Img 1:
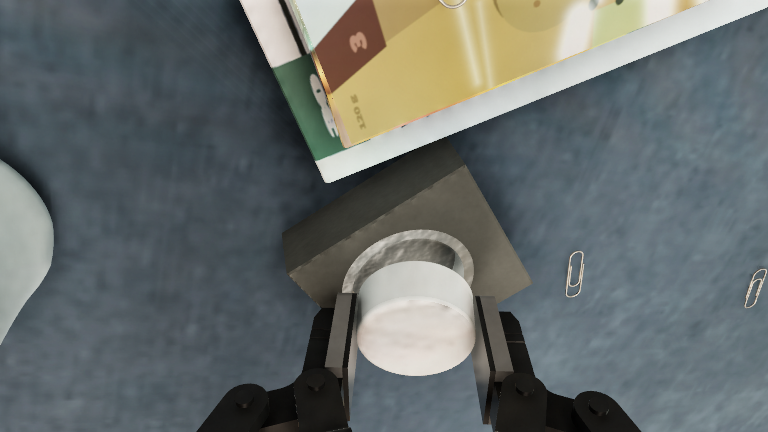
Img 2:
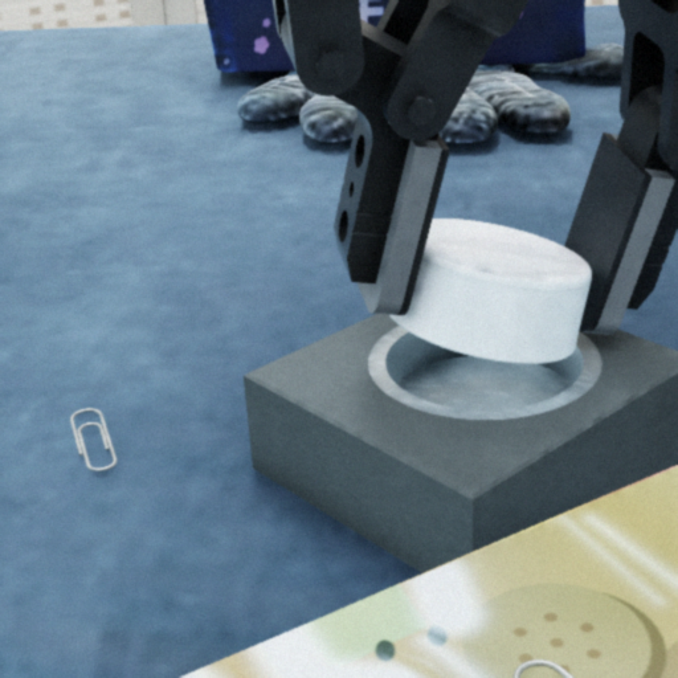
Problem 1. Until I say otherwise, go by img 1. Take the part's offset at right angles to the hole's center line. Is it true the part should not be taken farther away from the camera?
Yes

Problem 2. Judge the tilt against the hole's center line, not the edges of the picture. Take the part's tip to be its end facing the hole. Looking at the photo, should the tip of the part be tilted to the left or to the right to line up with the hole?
To the left.

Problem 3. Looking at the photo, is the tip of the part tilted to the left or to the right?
To the right.
